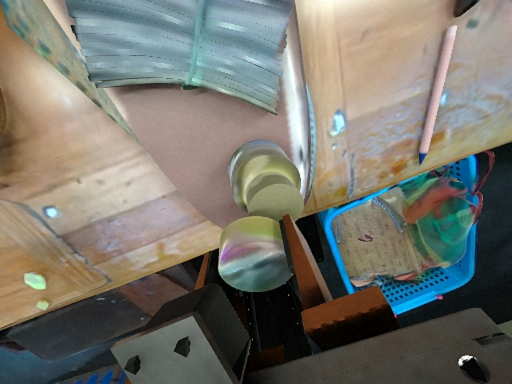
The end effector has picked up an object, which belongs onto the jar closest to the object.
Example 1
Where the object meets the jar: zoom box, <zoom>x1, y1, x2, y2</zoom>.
<zoom>190, 160, 350, 320</zoom>
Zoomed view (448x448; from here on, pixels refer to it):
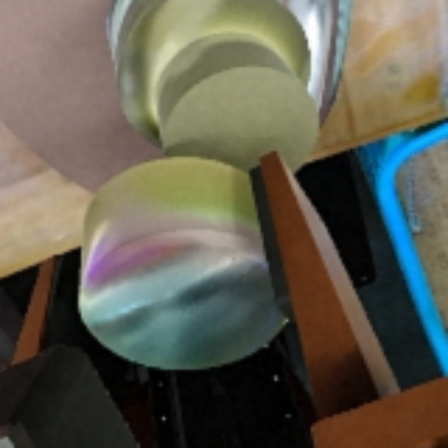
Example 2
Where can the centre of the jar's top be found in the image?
[242, 136]
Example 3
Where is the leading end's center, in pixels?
[182, 231]
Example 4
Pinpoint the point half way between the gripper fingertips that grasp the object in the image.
[182, 247]
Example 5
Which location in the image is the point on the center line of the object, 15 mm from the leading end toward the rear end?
[186, 283]
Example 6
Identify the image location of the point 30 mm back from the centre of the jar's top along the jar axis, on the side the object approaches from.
[277, 215]
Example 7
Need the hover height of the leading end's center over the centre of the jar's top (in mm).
8.1
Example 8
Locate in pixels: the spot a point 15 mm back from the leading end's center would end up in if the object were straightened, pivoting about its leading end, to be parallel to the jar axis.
[191, 276]
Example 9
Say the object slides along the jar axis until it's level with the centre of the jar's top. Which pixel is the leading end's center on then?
[177, 210]
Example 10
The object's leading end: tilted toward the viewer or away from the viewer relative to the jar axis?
Toward
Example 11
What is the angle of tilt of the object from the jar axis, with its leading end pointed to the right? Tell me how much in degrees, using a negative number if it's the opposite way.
6
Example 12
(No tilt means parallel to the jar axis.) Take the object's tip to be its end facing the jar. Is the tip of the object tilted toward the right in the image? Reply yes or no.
yes
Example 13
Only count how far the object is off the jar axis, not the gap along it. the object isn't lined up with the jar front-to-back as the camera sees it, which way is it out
back, away from the camera
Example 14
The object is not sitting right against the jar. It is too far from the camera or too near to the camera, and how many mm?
Too far from the camera, by 15.9 mm.
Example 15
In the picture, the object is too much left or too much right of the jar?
Too much left
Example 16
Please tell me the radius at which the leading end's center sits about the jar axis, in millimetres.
26.3
